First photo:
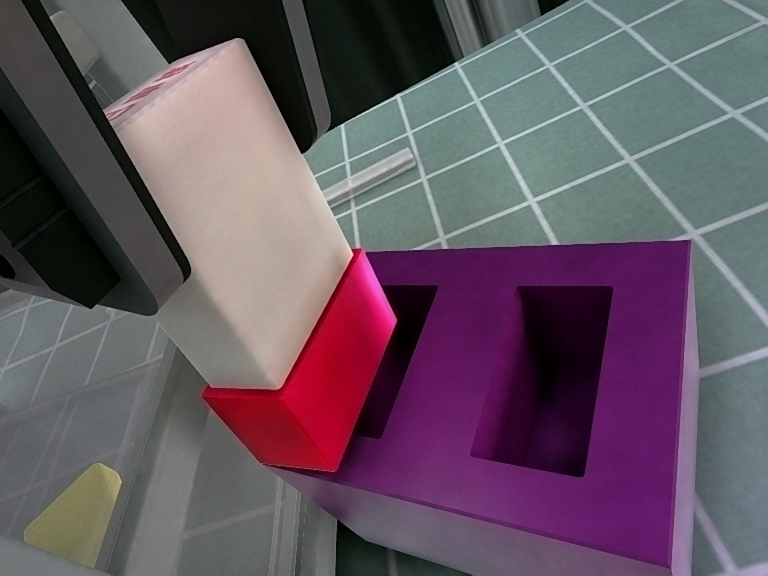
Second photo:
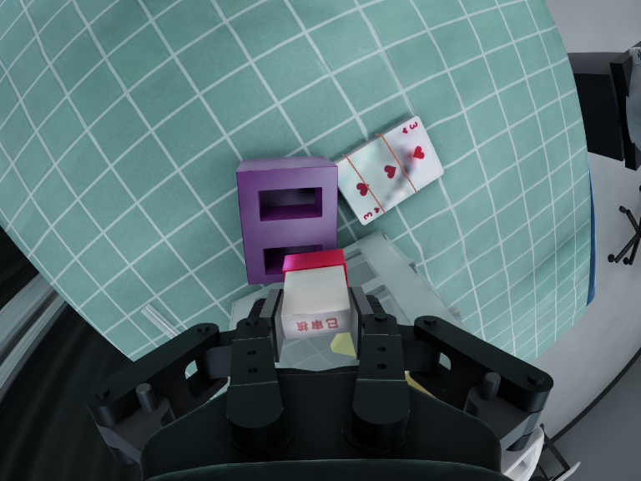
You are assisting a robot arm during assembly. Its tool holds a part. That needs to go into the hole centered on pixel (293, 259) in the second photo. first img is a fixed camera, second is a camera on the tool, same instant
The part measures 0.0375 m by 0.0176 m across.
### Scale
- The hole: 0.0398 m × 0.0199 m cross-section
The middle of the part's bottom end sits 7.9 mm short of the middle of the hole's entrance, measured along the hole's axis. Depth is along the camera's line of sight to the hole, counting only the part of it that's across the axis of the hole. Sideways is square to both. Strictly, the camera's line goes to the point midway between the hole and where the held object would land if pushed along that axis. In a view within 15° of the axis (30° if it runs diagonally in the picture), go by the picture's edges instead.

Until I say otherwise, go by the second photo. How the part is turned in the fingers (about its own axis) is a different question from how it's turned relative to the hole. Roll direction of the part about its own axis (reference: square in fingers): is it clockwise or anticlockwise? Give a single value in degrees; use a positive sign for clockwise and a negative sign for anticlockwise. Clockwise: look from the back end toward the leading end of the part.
-6
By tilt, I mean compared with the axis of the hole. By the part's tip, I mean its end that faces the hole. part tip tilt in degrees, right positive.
8
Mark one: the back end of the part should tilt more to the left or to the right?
right
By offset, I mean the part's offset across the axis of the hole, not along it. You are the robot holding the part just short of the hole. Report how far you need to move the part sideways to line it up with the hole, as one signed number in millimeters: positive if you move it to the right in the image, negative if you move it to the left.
-13 mm
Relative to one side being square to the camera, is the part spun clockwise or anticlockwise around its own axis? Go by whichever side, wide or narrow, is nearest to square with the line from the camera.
anticlockwise
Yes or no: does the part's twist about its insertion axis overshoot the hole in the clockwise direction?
No
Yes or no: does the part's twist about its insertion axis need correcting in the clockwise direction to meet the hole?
Yes
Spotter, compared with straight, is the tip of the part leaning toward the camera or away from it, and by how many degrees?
Away from the camera, 2°
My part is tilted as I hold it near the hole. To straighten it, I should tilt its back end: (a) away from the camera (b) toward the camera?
a
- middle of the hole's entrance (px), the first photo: (374, 352)
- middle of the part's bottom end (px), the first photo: (334, 386)
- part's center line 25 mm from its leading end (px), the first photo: (277, 298)
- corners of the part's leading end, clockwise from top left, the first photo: (332, 323), (398, 320), (337, 473), (259, 464)
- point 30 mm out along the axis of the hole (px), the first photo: (307, 266)
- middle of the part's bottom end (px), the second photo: (315, 263)
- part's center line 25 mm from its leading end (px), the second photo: (315, 283)
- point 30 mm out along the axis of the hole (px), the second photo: (298, 282)
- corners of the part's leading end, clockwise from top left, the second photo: (284, 255), (342, 248), (345, 271), (289, 278)
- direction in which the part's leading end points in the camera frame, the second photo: [-0.03, -0.39, 0.92]
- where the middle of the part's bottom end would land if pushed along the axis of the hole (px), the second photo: (313, 258)
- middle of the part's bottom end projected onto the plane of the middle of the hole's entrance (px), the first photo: (351, 405)
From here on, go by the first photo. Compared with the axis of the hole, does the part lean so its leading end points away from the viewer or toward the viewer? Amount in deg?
4° toward
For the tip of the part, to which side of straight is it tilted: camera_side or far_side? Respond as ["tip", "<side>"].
["tip", "camera_side"]
